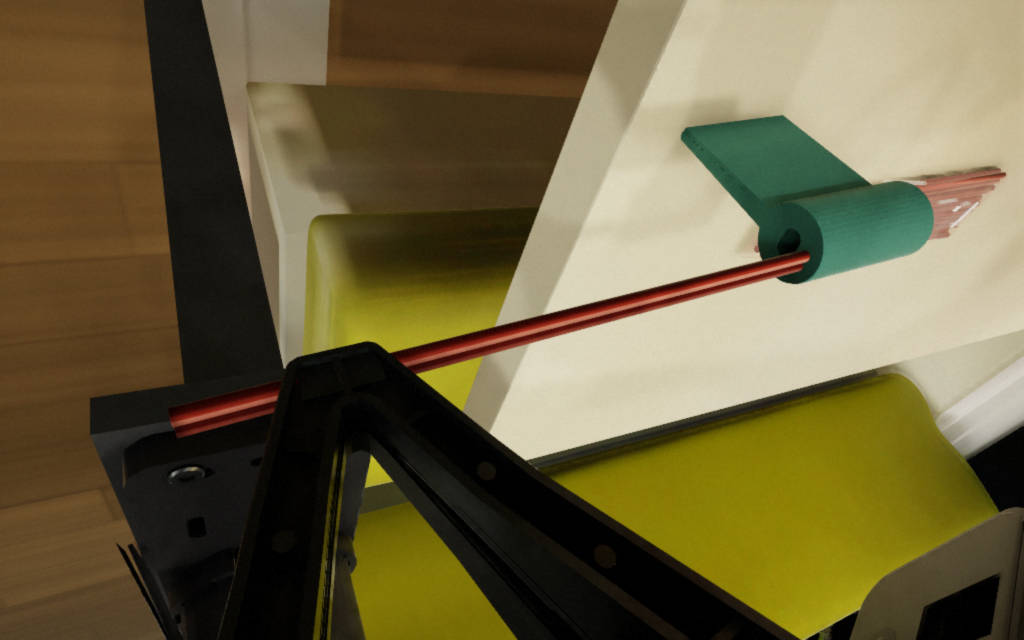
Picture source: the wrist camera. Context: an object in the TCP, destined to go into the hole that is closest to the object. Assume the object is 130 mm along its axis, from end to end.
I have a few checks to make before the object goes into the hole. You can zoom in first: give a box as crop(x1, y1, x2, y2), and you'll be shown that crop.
crop(710, 170, 890, 350)
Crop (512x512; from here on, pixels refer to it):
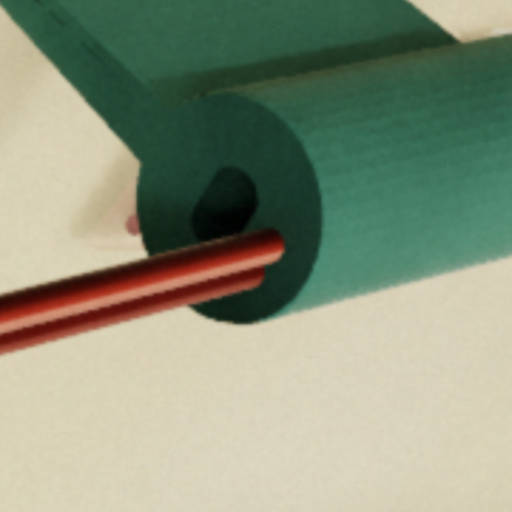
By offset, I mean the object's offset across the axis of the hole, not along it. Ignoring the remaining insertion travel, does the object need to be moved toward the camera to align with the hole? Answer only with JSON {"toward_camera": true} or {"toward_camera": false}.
{"toward_camera": false}
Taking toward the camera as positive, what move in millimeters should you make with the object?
-4.1 mm
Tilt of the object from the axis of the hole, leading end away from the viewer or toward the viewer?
away
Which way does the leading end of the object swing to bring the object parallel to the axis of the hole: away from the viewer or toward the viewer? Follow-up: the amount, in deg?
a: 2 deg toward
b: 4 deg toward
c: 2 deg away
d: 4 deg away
b
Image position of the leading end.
(258, 258)
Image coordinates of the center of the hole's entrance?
(223, 210)
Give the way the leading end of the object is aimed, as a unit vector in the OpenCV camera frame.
[0.88, -0.22, 0.42]
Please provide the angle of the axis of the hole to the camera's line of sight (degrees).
44
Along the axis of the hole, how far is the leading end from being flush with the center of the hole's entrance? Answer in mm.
1.8 mm
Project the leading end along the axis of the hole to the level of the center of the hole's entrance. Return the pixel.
(275, 254)
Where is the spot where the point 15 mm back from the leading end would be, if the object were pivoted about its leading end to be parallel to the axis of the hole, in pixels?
(116, 292)
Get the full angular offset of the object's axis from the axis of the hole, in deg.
4
